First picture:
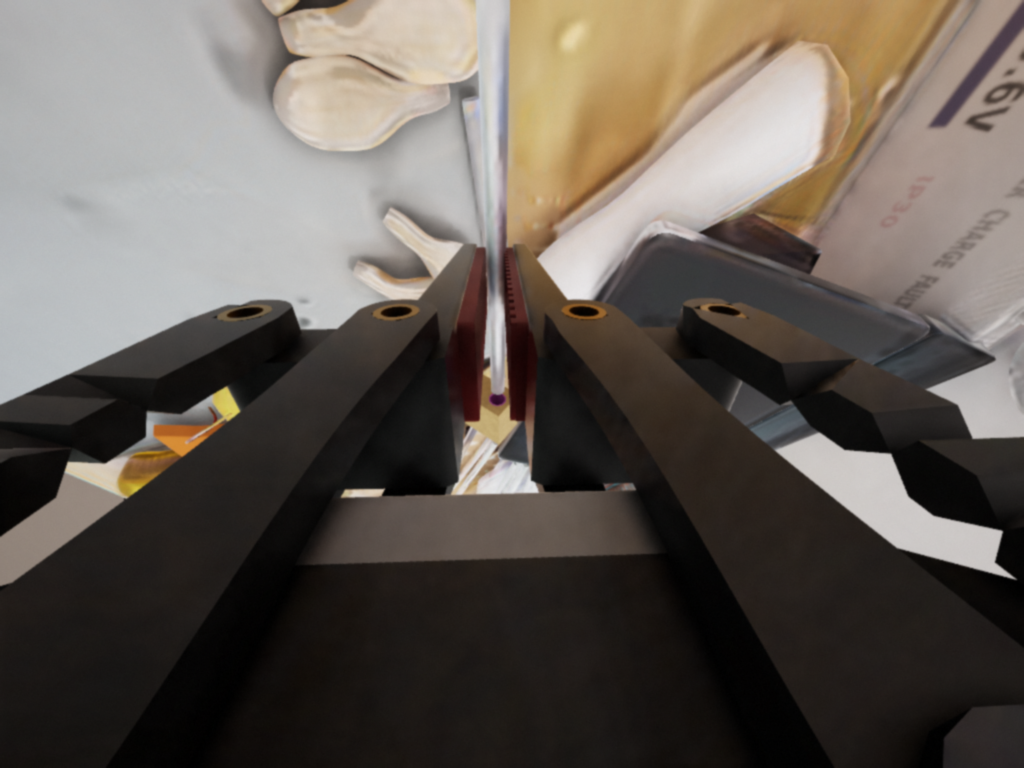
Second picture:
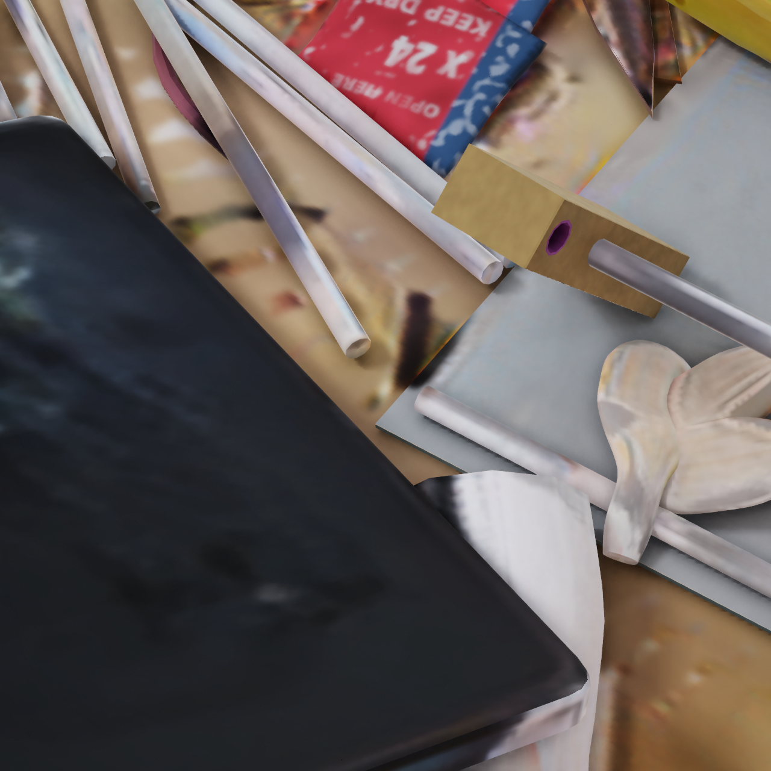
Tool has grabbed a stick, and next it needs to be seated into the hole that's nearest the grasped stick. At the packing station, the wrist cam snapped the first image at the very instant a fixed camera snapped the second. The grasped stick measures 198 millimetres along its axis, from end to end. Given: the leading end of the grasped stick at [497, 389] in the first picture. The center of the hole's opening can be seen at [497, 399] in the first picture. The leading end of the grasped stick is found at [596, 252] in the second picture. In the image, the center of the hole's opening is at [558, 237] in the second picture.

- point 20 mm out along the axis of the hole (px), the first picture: [497, 374]
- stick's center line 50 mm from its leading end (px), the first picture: [496, 316]
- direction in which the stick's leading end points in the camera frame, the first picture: [-0.03, 0.60, 0.80]
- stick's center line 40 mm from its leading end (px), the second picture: [738, 325]
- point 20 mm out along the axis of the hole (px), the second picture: [626, 277]
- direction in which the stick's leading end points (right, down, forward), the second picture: [-0.75, -0.43, 0.50]
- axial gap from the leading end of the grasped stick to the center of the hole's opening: 11.0 mm
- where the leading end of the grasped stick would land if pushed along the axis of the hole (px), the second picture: [559, 230]
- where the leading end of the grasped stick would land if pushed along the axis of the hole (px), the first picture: [498, 402]

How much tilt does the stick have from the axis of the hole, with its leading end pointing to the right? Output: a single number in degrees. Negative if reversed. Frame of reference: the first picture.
0.0

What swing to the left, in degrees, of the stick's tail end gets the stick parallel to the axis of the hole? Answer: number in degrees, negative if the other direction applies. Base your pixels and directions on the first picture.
0.0

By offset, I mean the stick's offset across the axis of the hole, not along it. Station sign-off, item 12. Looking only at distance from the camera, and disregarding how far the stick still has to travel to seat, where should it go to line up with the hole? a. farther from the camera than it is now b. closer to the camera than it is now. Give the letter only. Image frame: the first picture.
a

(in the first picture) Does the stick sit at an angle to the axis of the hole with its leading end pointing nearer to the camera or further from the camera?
further

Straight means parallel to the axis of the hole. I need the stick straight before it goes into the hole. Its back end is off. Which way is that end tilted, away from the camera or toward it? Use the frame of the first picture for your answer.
Toward the camera.
